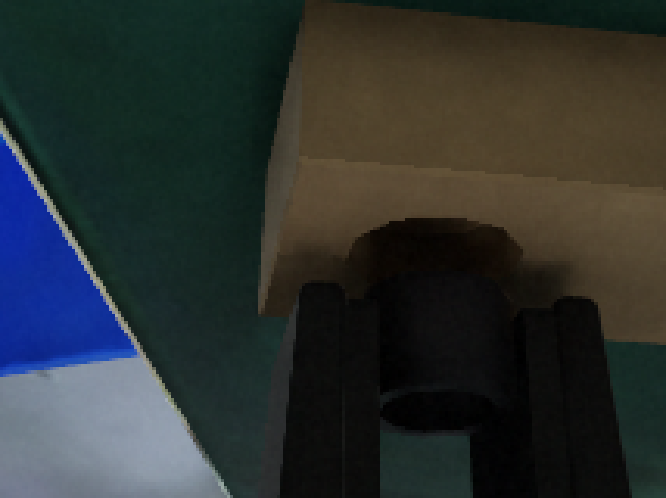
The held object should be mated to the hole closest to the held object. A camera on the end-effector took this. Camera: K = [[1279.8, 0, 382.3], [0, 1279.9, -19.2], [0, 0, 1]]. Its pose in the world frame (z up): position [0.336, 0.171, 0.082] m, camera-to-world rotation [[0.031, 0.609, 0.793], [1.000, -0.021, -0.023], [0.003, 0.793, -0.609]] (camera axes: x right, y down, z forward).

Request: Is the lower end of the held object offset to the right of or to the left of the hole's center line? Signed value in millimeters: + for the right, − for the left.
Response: 0
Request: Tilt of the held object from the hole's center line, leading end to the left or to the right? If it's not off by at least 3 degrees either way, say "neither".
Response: neither
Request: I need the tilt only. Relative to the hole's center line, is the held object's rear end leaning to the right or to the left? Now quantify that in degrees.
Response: 1 degree right
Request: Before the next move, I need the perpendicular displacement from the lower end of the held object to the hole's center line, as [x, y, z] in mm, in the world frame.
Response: [-3.9, 0.2, 0.0]
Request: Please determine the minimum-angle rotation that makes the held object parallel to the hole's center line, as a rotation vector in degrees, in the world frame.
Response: [1, 0, 0]
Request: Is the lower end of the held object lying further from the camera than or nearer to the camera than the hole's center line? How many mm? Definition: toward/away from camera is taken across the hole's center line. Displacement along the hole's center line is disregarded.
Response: 4 mm further
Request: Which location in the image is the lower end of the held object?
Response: (433, 300)
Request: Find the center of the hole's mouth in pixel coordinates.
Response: (434, 257)
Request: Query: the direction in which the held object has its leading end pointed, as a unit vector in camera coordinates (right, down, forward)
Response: [-0.02, -0.79, 0.61]
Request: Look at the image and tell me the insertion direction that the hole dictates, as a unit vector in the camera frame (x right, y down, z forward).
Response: [0.00, -0.79, 0.61]
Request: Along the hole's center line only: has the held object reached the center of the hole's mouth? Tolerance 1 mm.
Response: No
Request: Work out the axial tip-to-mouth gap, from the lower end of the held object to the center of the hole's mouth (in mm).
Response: 3
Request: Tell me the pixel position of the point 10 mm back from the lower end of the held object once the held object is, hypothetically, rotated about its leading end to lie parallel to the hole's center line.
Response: (436, 403)
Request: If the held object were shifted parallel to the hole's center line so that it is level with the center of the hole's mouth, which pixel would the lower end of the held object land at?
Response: (432, 274)
